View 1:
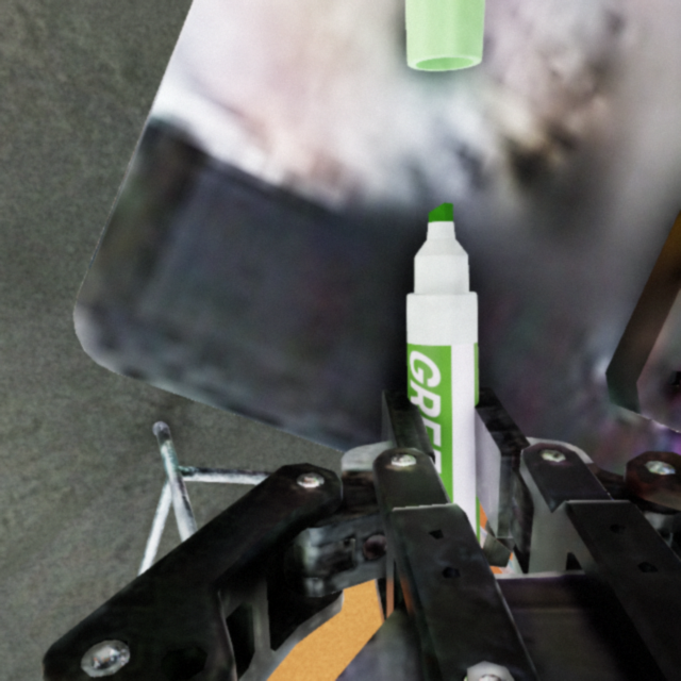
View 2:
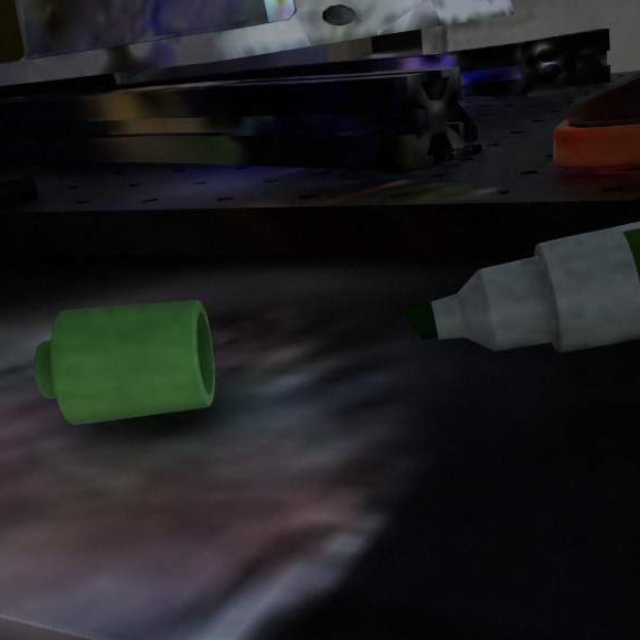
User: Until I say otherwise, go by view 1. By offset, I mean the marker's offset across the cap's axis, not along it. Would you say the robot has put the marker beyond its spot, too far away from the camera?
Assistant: No

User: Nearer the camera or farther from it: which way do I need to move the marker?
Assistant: Farther from it.

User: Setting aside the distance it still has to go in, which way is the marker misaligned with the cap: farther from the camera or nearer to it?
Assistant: Nearer

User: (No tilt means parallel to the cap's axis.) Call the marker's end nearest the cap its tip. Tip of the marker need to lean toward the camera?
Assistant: Yes
